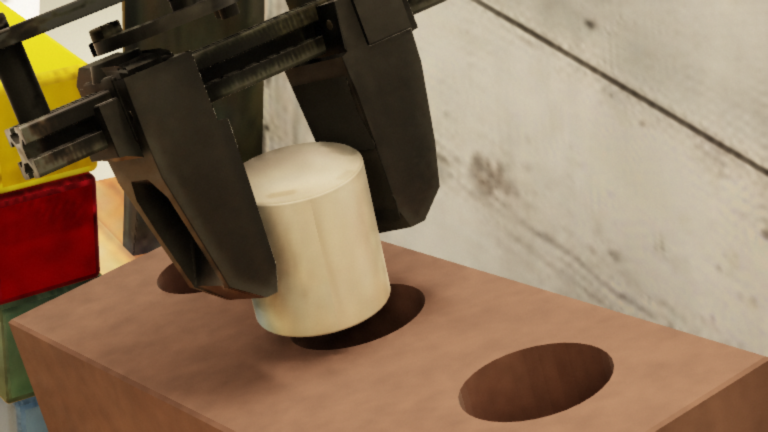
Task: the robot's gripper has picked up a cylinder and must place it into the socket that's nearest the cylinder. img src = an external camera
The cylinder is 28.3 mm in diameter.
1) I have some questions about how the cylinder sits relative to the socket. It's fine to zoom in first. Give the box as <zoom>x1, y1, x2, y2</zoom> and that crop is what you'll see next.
<zoom>190, 72, 550, 432</zoom>
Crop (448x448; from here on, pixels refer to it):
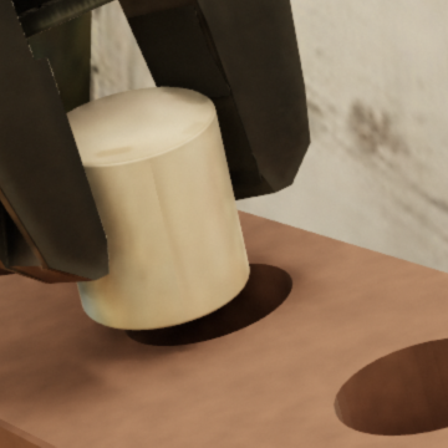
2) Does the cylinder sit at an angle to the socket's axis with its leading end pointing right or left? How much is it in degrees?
Left, 3°
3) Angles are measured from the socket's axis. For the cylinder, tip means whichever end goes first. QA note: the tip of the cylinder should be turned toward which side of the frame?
Right
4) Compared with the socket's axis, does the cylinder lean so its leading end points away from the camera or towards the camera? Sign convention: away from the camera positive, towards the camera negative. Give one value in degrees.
5
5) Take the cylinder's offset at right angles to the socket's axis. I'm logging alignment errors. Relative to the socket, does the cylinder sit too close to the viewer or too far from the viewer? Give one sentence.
It sits too close to the viewer.
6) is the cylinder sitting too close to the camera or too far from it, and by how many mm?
too close to the camera, 2.3 mm
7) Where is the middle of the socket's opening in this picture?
(207, 303)
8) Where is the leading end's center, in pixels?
(166, 287)
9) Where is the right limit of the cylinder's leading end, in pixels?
(249, 267)
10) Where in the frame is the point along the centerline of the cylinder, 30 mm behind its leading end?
(128, 125)
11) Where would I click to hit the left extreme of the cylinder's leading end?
(82, 308)
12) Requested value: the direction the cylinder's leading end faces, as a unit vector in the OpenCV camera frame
[0.19, 0.89, 0.42]
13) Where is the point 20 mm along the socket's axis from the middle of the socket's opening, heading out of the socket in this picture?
(175, 196)
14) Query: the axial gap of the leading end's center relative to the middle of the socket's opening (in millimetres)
5.9 mm
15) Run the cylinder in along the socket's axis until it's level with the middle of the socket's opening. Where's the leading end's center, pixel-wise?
(175, 319)
